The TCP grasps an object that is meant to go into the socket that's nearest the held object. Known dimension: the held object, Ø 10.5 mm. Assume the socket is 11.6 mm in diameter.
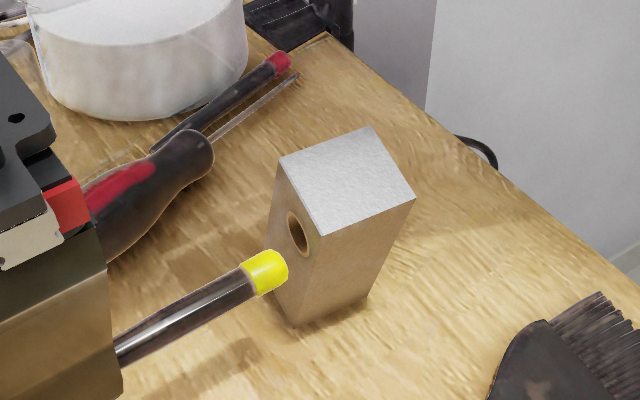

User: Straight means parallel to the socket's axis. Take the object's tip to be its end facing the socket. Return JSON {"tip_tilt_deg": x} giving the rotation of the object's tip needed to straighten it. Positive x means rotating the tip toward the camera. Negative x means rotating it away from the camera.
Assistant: {"tip_tilt_deg": 5}
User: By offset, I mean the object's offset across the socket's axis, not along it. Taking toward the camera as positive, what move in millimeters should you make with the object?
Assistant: -2.2 mm
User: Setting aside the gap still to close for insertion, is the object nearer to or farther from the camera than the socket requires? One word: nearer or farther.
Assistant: nearer
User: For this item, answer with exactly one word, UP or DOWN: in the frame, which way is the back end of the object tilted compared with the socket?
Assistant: DOWN
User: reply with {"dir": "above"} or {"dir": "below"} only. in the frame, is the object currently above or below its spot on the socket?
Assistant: {"dir": "below"}
